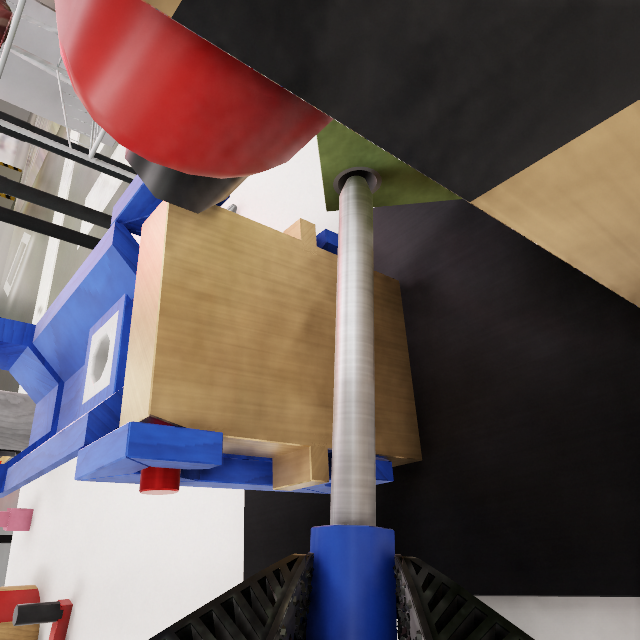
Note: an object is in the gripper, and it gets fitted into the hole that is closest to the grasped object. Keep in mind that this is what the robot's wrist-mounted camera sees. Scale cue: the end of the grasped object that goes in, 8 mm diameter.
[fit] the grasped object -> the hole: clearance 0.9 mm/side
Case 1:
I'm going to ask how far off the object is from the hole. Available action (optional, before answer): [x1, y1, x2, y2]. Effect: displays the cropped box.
[250, 130, 410, 290]
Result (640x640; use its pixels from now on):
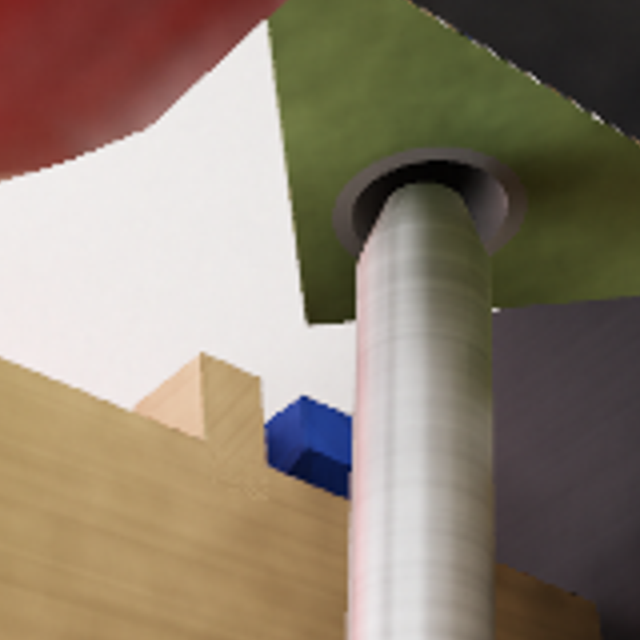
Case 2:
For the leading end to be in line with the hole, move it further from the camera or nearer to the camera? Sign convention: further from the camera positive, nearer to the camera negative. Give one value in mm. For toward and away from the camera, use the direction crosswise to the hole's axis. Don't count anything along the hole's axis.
4
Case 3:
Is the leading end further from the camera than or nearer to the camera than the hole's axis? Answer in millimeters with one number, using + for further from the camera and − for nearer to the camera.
-4
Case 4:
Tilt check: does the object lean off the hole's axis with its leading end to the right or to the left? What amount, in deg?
5° right
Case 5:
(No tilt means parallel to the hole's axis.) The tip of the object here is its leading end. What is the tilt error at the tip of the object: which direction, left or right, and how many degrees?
Right, 5°
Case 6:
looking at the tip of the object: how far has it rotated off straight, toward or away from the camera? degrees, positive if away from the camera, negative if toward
+4°
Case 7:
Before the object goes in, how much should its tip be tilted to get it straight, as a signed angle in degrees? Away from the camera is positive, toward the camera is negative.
-4°
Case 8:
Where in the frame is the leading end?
(424, 208)
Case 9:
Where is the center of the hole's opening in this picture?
(429, 213)
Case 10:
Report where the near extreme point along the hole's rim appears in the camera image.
(424, 160)
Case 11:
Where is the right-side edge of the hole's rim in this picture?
(507, 203)
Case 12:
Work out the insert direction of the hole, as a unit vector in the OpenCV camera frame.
[-0.05, -0.91, 0.42]
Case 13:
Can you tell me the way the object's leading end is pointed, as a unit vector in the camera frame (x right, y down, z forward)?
[0.04, -0.88, 0.47]
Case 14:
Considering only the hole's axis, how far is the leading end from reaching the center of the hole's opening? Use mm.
3 mm
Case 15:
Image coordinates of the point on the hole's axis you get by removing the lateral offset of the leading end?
(432, 247)
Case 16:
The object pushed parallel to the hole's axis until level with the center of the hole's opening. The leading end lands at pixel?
(421, 173)
